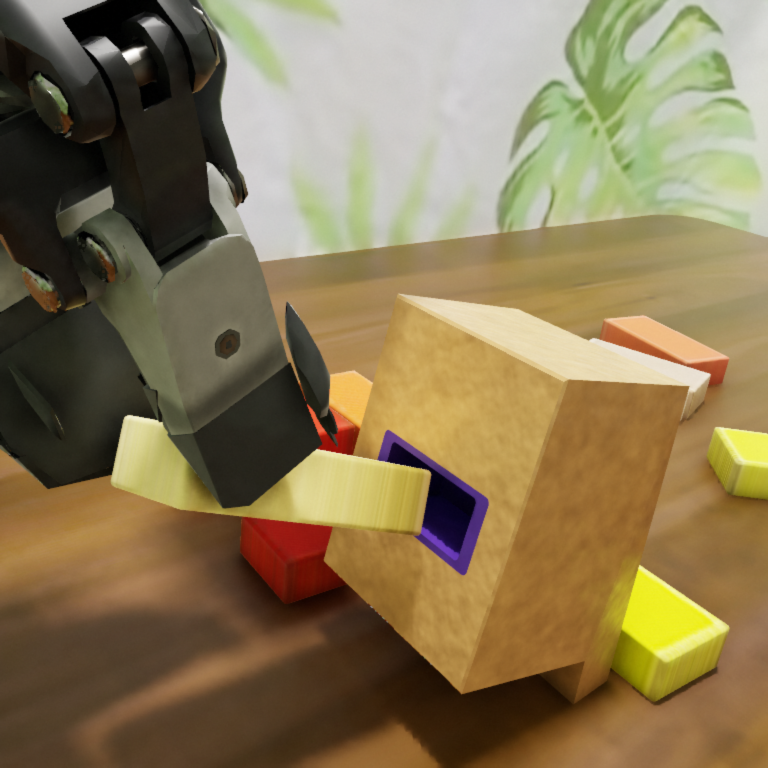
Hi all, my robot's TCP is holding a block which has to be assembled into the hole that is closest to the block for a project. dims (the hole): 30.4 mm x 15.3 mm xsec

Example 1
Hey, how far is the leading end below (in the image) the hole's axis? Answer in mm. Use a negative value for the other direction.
-2
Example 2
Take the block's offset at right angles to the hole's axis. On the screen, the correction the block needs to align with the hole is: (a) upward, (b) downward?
(b) downward
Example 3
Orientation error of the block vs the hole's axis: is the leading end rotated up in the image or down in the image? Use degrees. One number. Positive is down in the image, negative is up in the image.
9
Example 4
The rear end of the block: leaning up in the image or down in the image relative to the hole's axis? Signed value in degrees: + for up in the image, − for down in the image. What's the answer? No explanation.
9
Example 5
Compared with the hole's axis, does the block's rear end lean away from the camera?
no
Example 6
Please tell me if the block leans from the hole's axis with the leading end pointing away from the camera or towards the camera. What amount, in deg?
away, 3°
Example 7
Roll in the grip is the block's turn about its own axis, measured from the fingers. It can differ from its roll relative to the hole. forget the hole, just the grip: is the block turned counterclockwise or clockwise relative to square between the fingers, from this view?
counterclockwise
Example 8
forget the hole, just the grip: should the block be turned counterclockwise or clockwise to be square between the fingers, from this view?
clockwise
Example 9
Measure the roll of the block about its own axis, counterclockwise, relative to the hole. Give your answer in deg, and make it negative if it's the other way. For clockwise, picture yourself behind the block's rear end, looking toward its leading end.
19
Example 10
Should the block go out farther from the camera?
No
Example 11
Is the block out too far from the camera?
Yes
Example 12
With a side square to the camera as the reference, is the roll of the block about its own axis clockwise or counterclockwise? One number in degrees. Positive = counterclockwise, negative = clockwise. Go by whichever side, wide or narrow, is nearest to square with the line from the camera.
-3
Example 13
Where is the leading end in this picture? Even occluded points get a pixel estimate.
(384, 493)
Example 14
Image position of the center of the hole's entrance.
(423, 498)
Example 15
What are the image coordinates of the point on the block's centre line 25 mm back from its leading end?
(297, 480)
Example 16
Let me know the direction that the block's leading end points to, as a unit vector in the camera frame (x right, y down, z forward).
[0.74, 0.19, 0.65]
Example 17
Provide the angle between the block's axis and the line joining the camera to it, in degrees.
48°
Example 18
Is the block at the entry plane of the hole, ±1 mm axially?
no
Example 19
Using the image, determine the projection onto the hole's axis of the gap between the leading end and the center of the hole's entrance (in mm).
6 mm
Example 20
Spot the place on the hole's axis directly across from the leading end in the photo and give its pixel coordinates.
(404, 500)
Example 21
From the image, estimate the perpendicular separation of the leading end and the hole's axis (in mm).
7 mm
